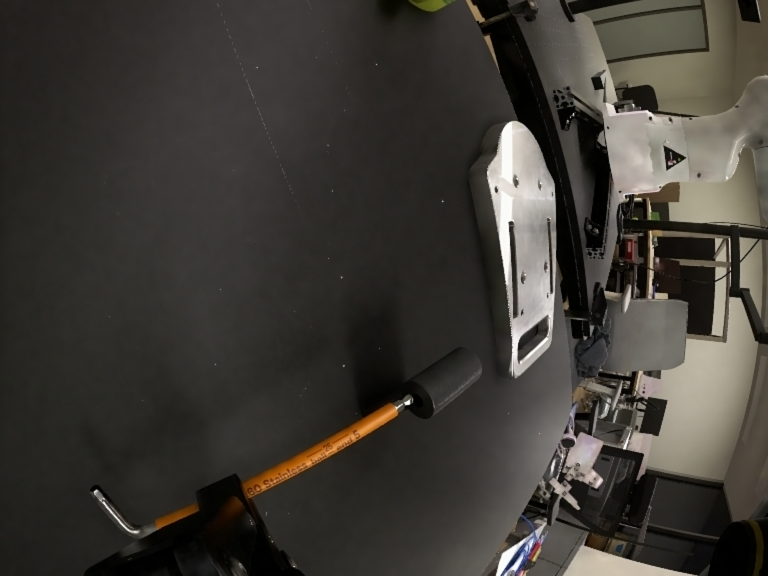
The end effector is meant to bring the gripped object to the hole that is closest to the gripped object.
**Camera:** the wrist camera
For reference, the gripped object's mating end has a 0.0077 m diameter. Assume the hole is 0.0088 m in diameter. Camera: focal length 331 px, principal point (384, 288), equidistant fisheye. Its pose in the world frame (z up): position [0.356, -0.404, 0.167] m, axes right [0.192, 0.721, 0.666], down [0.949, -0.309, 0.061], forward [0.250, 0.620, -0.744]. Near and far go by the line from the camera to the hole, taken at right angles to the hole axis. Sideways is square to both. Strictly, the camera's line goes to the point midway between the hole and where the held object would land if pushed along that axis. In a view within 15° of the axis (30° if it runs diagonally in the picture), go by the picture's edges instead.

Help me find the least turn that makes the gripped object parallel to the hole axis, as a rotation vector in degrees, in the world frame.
[-8, 0, -5]
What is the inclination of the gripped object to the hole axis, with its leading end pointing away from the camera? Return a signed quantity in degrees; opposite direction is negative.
-9.5
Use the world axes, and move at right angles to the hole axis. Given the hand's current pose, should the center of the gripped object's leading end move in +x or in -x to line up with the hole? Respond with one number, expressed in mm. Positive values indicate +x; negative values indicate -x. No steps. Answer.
3
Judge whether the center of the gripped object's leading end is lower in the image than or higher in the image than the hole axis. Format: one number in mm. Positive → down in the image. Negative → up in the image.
-3
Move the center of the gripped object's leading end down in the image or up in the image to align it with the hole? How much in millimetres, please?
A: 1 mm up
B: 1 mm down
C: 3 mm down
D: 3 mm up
C
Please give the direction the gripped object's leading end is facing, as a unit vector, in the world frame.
[-0.05, 0.99, 0.14]
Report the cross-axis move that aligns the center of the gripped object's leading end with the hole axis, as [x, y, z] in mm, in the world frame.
[3.0, -0.1, 1.0]
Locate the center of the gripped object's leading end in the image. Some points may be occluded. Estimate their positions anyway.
(411, 397)
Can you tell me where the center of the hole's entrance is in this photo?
(416, 400)
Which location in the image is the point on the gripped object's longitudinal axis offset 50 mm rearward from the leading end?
(328, 447)
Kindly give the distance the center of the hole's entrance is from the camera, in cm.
17.7 cm
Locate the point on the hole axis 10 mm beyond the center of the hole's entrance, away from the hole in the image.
(403, 409)
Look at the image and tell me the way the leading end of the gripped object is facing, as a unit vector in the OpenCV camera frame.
[0.80, -0.34, 0.50]
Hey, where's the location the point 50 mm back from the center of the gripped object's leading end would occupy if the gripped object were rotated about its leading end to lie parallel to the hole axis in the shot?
(333, 447)
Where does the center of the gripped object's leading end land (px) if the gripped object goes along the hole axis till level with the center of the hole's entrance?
(414, 395)
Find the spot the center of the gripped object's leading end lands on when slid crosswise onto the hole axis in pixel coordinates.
(413, 402)
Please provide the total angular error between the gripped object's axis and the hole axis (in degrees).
9.6°
